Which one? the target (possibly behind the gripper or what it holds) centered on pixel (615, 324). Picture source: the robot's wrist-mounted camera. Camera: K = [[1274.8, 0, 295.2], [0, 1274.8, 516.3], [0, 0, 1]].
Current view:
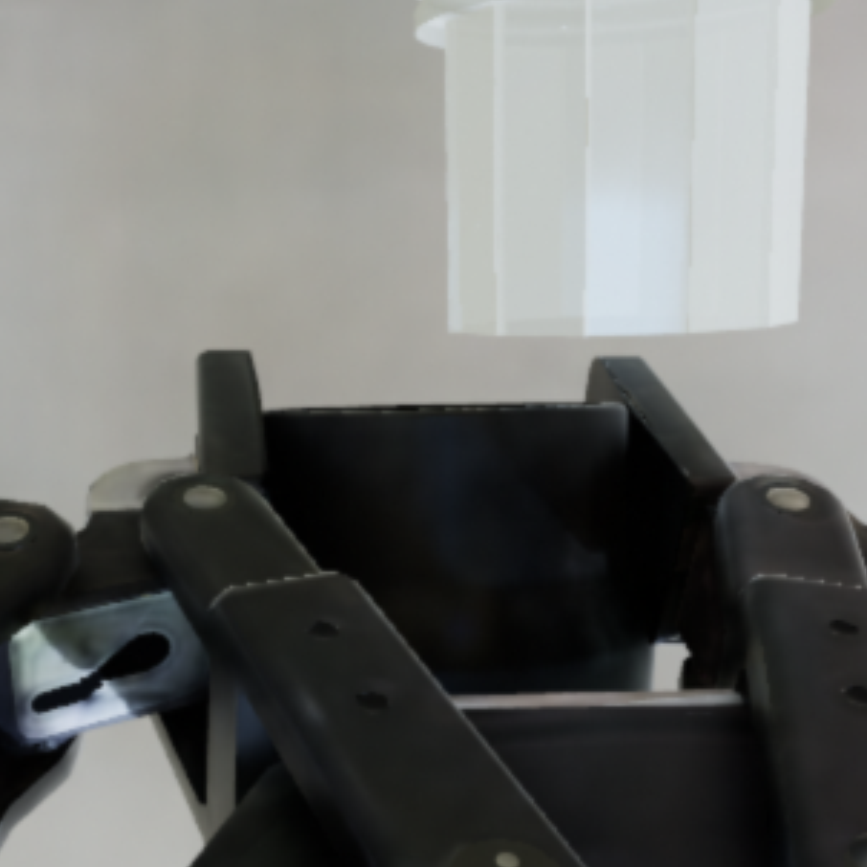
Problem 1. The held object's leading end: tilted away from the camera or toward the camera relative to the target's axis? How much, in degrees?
Away, 6°

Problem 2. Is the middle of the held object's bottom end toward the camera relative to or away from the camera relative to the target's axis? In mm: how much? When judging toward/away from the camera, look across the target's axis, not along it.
Hard to tell from this view: probably between 14.0 mm toward and 2.0 mm away. I'd look again from closer, or from another side.

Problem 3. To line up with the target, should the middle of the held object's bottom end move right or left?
Right

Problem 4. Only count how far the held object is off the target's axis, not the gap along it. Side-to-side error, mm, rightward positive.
-22.4 mm

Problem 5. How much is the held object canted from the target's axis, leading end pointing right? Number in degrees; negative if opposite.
-1

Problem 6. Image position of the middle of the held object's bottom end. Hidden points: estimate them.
(430,406)

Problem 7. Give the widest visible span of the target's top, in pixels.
345 px

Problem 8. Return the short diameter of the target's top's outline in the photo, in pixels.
20 px

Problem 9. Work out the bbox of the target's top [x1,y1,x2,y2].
[448, 315, 793, 336]

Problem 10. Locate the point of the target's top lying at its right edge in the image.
(793,320)

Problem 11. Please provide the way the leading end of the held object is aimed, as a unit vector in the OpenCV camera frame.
[-0.03, -0.99, -0.10]

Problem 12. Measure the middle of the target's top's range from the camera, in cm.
16.3 cm

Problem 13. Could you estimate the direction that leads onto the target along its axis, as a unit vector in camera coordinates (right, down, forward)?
[-0.03, -0.98, -0.20]

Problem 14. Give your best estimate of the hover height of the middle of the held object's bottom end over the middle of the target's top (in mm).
9.1 mm

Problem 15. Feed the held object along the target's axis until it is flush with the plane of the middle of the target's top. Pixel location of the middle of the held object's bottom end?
(429,331)

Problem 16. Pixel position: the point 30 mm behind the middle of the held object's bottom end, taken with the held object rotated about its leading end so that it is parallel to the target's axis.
(433,639)

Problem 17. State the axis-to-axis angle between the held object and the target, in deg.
6°
